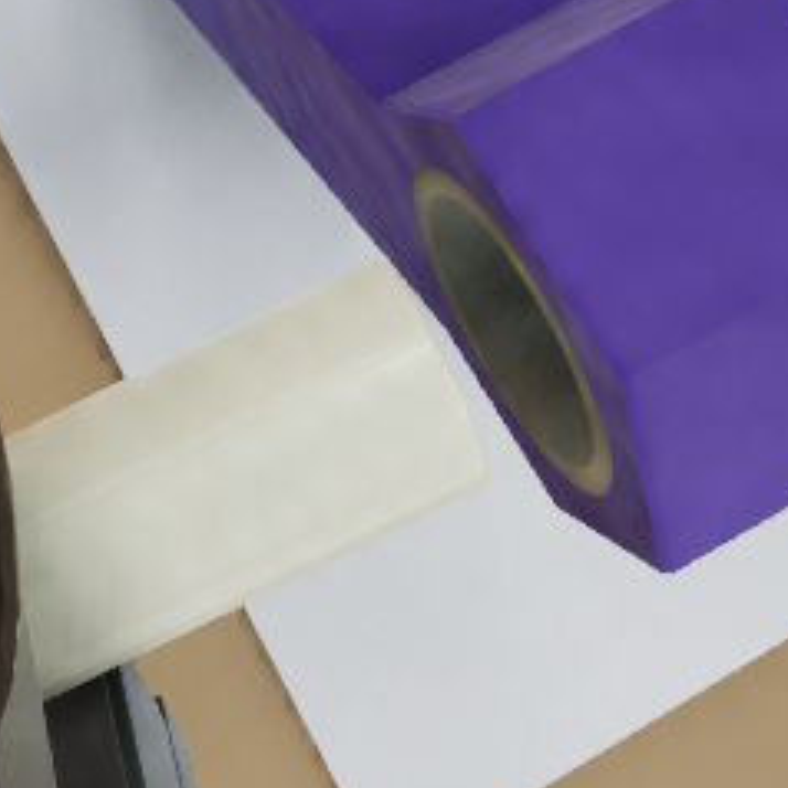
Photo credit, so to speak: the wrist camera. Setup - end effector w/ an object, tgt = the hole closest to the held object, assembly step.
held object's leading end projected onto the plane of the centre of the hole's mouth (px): [555, 302]
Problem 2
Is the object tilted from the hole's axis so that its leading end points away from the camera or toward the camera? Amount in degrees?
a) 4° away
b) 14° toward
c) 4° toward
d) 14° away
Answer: c
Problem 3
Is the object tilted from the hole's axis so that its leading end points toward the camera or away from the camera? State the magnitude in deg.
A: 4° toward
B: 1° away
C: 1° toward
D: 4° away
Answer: A
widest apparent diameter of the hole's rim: 311 px
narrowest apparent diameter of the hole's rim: 73 px
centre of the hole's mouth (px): [509, 331]
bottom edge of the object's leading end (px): [490, 484]
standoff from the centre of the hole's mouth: 9 mm
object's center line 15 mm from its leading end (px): [209, 479]
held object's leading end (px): [434, 370]
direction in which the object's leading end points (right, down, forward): [0.90, -0.44, 0.04]
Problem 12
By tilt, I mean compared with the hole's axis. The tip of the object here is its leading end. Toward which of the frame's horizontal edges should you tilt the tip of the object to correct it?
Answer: Toward the top edge
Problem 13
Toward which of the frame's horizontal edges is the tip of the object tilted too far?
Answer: Toward the bottom edge
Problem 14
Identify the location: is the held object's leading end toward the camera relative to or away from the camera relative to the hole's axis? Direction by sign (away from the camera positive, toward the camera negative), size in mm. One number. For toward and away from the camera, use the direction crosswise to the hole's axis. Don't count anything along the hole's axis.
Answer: -14
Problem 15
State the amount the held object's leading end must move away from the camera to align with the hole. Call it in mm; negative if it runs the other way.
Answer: +14
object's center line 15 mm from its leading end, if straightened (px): [216, 490]
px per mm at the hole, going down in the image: 15.0
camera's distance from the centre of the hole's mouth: 15.1 cm
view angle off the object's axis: 83°
